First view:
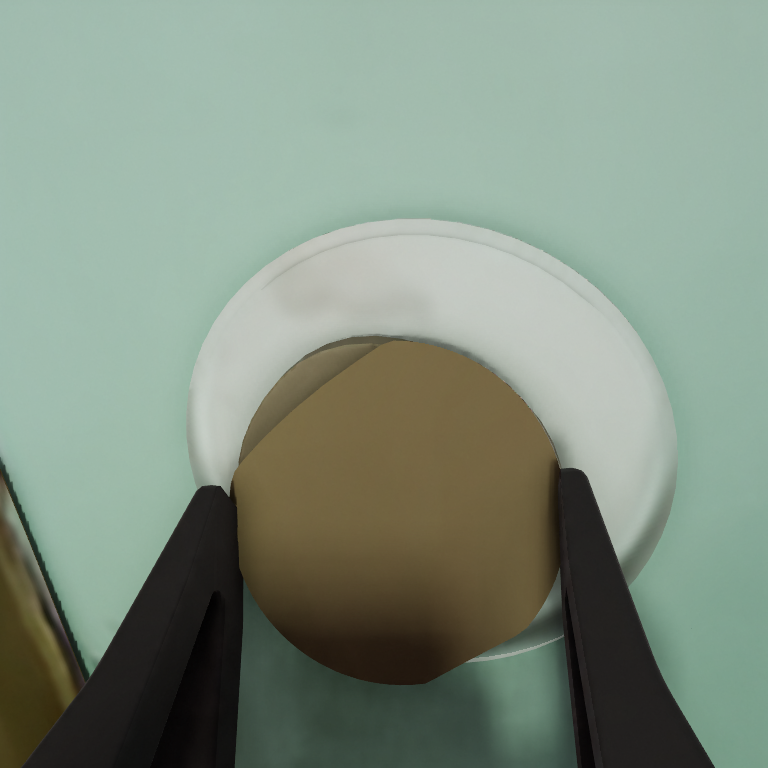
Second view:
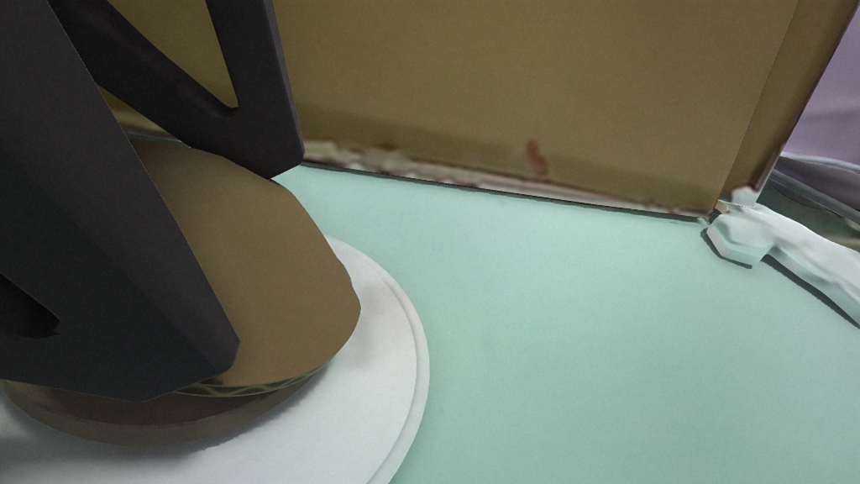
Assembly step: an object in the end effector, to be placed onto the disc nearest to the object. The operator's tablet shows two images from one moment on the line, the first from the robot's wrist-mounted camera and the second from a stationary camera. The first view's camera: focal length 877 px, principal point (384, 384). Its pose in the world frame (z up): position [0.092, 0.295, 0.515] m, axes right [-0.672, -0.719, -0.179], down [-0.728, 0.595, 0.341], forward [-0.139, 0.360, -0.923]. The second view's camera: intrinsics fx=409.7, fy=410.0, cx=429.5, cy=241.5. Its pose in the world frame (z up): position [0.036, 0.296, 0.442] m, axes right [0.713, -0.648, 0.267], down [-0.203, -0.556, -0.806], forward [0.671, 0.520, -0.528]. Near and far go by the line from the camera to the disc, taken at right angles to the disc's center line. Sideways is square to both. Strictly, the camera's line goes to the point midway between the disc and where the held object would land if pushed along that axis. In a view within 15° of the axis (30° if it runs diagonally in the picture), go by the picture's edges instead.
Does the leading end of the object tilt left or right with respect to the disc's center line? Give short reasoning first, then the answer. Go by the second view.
Leading end at (219, 254)
10 mm back along its center line: (242, 212)
If it were straight, that would be at (219, 204)
The difference has a component of 22.9 px right
At about 6.91 px/mm, that's 22.9 / 6.91 = 3.3 mm
Its back end leans asin(3.3 / 10) = 19° that way, so its leading end points left
So: Left
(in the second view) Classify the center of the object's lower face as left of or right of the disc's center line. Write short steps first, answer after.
Leading end at (219, 254), disc at (204, 288)
Gap along the axis ≈ 10.0 mm
Pushed straight on, it lands at (219, 296)
Its miss has a component of 15.3 px right
Scale that way ≈ 6.11 px/mm
Offset = 15.3 / 6.11 = 2.5 mm
So: Right
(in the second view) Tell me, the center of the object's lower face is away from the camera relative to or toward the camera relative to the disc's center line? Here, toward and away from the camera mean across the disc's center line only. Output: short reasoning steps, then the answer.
The second view: leading end at (219, 254), disc at (204, 288)
The first view: leading end at (394, 509), disc at (397, 498)
Let g be the gap along the axis, d the offset away from the second view's camera, and s the offset to the right in the second view
s ≈ 2.5 mm
In the second view it looks 5.7 mm out along the axis: 0.74 g + 0.67 d - 0.01 s = 5.7
In the first view it looks 0.2 mm across the axis (right is positive): -0.75 d - 0.67 s = 0.2
Solving: g = 10.0 mm, d = -2.5 mm
So: Toward
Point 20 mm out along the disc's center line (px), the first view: (375, 561)
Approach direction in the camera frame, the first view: [0.18, -0.34, 0.92]
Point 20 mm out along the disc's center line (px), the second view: (201, 196)
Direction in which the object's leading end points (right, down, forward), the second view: [-0.59, 0.69, 0.42]
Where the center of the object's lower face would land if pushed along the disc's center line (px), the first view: (404, 481)
